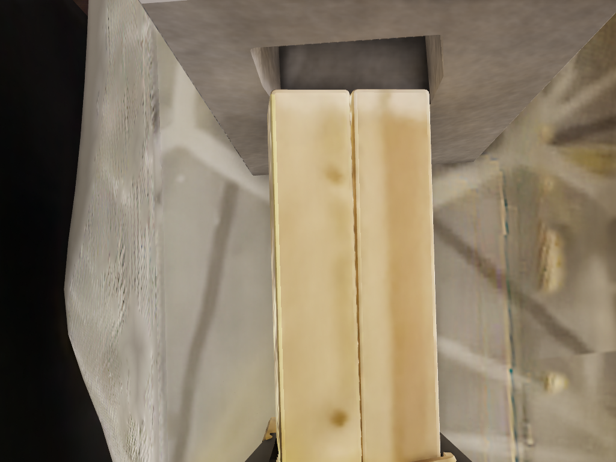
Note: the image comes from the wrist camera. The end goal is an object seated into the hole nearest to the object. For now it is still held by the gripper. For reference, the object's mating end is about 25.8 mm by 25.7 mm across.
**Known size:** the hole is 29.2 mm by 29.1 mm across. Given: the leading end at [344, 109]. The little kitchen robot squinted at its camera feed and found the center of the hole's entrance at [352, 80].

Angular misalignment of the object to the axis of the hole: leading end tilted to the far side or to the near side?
near side

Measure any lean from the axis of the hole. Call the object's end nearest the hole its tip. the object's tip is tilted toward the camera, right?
yes

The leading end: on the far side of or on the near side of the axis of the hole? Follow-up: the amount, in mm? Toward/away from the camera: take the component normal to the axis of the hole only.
far side, 3.7 mm

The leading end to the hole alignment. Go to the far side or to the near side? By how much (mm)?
near side, 3.7 mm

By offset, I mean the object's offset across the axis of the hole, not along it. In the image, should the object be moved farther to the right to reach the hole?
Yes

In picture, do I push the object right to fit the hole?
Yes

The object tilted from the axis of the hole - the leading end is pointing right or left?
right

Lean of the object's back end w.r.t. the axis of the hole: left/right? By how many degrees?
left, 2°

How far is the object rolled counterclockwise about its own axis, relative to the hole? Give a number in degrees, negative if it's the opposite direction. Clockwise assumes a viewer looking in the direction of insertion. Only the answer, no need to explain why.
-8

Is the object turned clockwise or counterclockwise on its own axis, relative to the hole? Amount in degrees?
clockwise, 8°
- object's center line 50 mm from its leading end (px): [354, 415]
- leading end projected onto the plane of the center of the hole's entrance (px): [343, 89]
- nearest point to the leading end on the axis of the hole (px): [354, 101]
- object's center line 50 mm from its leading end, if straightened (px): [364, 420]
